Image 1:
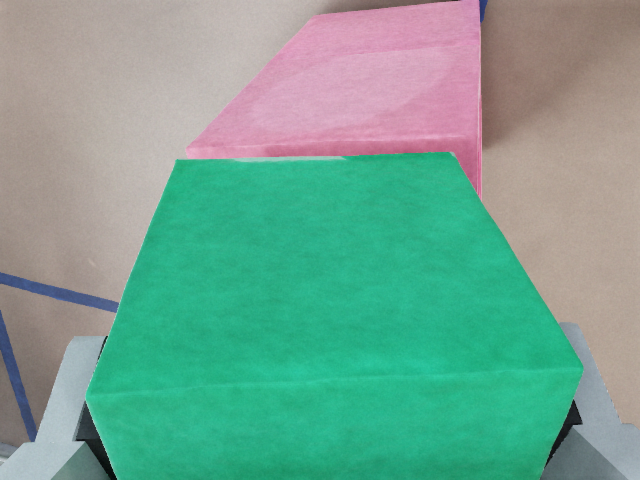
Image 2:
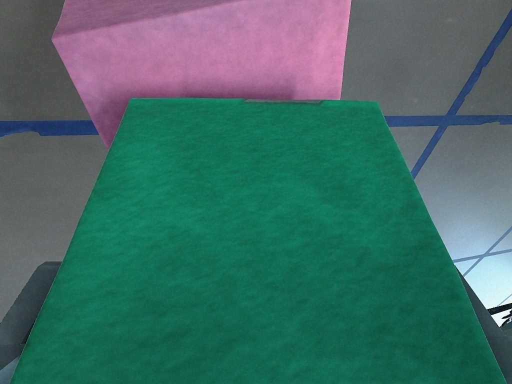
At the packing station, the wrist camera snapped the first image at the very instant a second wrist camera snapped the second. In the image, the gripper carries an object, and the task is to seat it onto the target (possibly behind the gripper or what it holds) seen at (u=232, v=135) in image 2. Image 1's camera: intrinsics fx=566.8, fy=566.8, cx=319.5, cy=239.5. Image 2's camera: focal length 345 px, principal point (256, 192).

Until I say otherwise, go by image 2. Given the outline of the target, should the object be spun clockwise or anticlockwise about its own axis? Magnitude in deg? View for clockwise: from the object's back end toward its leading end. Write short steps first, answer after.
Across its leading end, its midline runs from (152, 196) to (349, 195)
Matched to the target, that would run from (155, 204) to (352, 186)
So it's rolled about 7° clockwise
So: 7 deg anticlockwise
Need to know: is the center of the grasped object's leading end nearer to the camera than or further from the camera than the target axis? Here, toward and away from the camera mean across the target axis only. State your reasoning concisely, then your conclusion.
Image 2: leading end at (252, 195), target at (232, 135)
Image 1: leading end at (317, 277), target at (338, 267)
Let g be the gap along the axis, d the offset away from image 2's camera, and s the offset to the right in image 2
s ≈ -1.1 mm
In image 2 it looks 14.6 mm out along the axis: 0.61 g + 0.79 d + 0.01 s = 14.6
In image 1 it looks 3.1 mm out along the axis: 0.64 g - 0.65 d + 0.41 s = 3.1
Solving: g = 13.6 mm, d = 8.0 mm
So: further
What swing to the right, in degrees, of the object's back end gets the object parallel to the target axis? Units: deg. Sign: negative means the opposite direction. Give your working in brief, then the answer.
Leading end at (252, 195)
30 mm back along its center line: (259, 319)
If it were straight, that would be at (300, 311)
The difference has a component of 40.0 px to the left
At about 5.66 px/mm, that's 40.0 / 5.66 = 7.1 mm
Its back end leans asin(7.1 / 30) = 14° that way, so its leading end points to the right
So: 14
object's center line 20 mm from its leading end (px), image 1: (318, 353)
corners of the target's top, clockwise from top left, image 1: (181, 146), (478, 135), (476, 373), (244, 356)
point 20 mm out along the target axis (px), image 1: (317, 331)
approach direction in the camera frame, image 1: [0.23, -0.56, 0.79]
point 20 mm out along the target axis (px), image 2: (256, 191)
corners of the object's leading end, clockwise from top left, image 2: (126, 97), (382, 100), (329, 255), (167, 258)
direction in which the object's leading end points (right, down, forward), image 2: [-0.05, -0.72, 0.69]
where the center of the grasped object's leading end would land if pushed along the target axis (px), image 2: (238, 159)
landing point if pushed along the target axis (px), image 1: (332, 237)
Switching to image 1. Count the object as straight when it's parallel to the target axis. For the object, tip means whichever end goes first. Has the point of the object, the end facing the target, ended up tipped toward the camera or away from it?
Away from it
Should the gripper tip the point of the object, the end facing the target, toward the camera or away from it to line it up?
Toward the camera
